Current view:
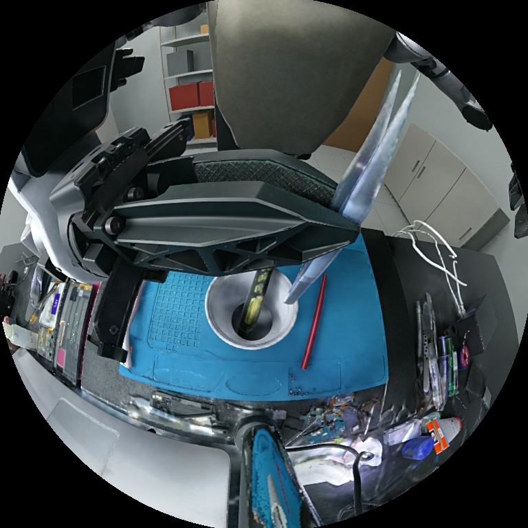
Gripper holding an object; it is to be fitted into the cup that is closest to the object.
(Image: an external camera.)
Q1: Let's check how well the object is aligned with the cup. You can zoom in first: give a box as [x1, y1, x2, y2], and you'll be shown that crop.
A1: [160, 190, 400, 430]
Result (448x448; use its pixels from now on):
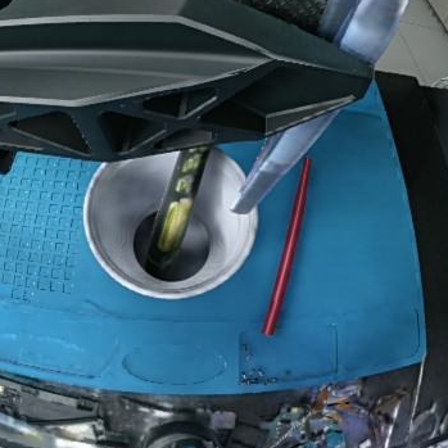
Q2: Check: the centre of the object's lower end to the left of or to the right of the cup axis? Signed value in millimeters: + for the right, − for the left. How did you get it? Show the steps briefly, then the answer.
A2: Leading end at (239, 212), cup at (170, 208)
Gap along the axis ≈ 1.6 mm
Pushed straight in, it lands at (238, 214)
Its miss has a component of 66.5 px to the right
Scale that way ≈ 2.53 px/mm
Offset = 66.5 / 2.53 = 26.3 mm
Answer: 26.3
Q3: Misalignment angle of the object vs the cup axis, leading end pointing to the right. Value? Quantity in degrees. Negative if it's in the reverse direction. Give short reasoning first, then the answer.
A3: Leading end at (239, 212)
50 mm back along its center line: (277, 155)
If it were straight, that would be at (274, 153)
The difference has a component of 3.3 px to the right
At about 3.69 px/mm, that's 3.3 / 3.69 = 0.9 mm
Its back end leans asin(0.9 / 50) = 1° that way, so its leading end points to the left
Answer: -1
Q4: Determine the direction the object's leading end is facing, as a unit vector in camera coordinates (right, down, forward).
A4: [-0.09, 0.50, 0.86]
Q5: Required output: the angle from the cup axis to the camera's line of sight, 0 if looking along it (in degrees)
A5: 19
